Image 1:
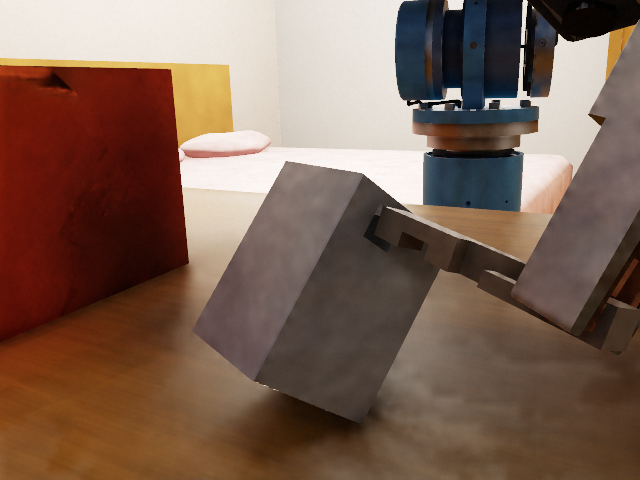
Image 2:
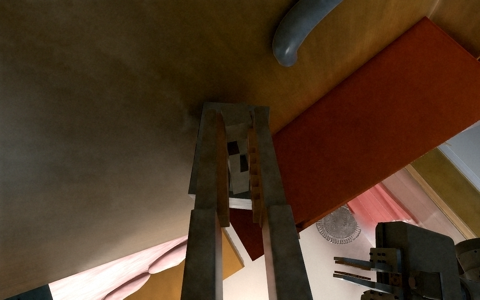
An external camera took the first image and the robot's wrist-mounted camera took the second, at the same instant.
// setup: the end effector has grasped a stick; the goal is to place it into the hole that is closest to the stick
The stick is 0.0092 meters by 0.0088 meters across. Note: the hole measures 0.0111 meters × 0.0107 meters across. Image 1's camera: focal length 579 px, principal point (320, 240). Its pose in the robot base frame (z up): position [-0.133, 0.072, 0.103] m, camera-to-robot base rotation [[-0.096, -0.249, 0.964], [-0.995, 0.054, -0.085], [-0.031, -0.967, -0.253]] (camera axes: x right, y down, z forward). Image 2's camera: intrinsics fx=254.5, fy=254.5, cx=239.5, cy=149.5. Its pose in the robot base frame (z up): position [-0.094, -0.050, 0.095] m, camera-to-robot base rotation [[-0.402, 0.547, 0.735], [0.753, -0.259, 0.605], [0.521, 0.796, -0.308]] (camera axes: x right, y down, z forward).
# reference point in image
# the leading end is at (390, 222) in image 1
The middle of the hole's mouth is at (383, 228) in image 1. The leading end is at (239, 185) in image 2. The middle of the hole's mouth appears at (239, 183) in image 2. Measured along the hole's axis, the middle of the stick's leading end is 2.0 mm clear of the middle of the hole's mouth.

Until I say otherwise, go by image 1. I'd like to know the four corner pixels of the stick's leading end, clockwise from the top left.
(383, 205), (406, 211), (397, 239), (374, 234)

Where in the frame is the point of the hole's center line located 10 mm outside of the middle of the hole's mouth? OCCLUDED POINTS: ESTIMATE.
(406, 234)

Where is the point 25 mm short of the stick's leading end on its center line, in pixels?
(449, 250)

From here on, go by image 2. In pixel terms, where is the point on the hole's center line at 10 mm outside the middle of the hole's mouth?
(238, 178)

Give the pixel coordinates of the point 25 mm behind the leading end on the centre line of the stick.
(238, 169)

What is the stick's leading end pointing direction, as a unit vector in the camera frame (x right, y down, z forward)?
[0.01, 0.47, 0.88]

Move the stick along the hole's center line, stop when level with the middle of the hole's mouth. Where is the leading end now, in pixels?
(239, 186)

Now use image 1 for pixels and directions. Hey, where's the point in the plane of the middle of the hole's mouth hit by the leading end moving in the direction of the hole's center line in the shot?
(386, 221)

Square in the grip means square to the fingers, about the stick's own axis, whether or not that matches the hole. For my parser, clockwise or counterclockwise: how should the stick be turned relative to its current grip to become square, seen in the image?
clockwise

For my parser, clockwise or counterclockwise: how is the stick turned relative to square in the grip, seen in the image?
counterclockwise

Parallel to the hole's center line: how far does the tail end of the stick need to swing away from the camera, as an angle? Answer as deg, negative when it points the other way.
1.2

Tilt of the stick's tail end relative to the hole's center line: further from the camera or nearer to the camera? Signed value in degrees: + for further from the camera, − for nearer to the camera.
-1.2

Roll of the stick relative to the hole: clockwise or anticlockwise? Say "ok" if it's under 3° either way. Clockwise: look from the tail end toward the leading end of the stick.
anticlockwise

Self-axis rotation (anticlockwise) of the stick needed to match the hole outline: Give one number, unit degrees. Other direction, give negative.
-19.1

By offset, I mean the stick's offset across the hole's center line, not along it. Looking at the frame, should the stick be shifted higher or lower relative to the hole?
Lower

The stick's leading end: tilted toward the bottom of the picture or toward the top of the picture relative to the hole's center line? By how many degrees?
7.0° up

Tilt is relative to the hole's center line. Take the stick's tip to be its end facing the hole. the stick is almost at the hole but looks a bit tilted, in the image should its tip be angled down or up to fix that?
its tip should be angled down.
